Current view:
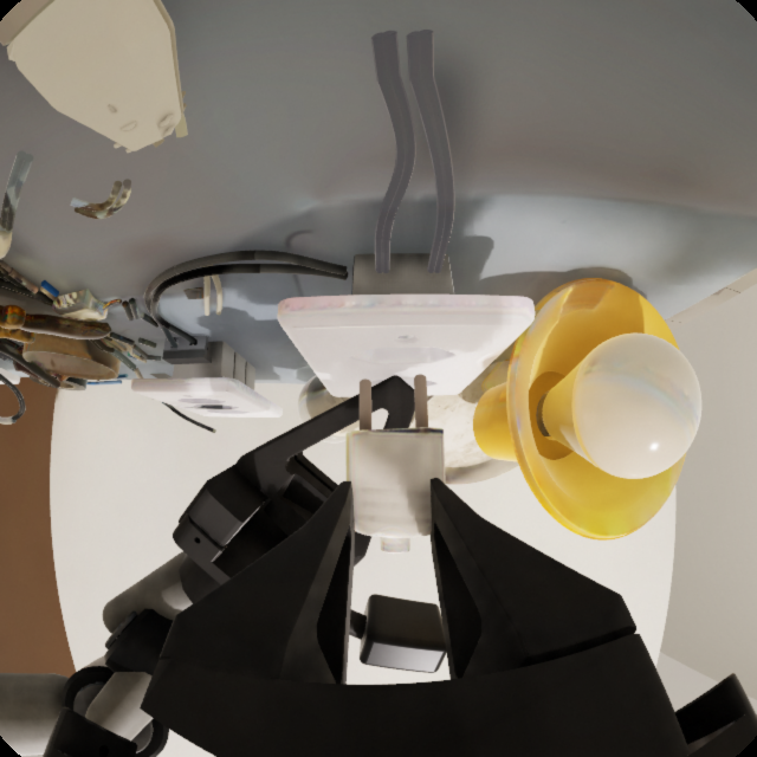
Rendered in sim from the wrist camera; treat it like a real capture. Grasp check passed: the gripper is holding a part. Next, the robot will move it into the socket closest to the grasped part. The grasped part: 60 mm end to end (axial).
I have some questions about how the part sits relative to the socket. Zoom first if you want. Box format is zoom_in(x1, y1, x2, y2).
zoom_in(230, 260, 550, 580)
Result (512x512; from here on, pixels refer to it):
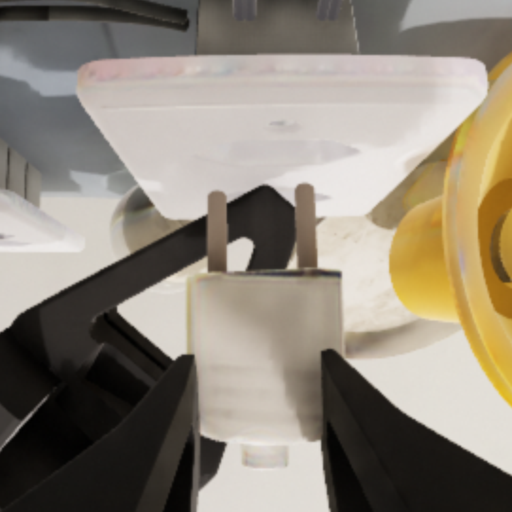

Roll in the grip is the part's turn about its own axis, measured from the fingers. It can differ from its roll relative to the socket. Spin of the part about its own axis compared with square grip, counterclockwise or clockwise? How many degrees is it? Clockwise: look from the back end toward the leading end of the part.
16° counterclockwise

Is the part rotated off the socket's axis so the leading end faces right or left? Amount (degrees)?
0°

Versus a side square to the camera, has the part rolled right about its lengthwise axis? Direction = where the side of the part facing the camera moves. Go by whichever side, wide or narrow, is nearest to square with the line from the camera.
no

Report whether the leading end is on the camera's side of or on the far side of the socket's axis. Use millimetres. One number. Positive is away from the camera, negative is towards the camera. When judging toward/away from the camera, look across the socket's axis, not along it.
-3.3

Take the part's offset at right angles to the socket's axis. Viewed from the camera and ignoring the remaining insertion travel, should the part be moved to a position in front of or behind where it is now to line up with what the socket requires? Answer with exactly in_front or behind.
behind

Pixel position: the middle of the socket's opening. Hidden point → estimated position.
(278, 154)

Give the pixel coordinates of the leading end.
(259, 187)

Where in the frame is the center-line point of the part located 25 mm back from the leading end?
(262, 302)

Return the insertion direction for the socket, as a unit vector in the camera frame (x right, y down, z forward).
[-0.01, -0.97, 0.23]

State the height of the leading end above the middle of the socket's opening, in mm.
8.4

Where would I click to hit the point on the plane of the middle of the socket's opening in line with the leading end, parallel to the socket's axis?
(258, 150)

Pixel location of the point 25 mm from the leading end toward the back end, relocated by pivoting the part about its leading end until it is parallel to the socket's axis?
(262, 302)
